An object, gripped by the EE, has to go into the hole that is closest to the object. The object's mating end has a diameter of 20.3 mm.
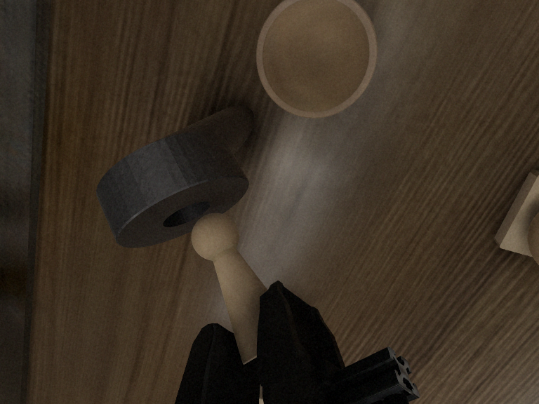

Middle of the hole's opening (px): [187, 214]
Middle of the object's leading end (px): [205, 217]
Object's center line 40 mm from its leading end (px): [247, 299]
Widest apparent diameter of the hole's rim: 52 px
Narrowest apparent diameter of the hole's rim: 15 px
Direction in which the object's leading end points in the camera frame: [-0.48, -0.81, 0.33]
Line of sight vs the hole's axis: 73 degrees
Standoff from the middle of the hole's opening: 6.2 mm
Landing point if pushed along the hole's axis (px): [199, 204]
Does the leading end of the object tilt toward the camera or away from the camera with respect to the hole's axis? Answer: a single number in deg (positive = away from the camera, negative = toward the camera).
+7
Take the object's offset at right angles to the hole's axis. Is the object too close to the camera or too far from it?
Too close
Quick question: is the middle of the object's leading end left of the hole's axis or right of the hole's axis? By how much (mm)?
Right, 6.7 mm
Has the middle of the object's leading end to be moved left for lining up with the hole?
Yes
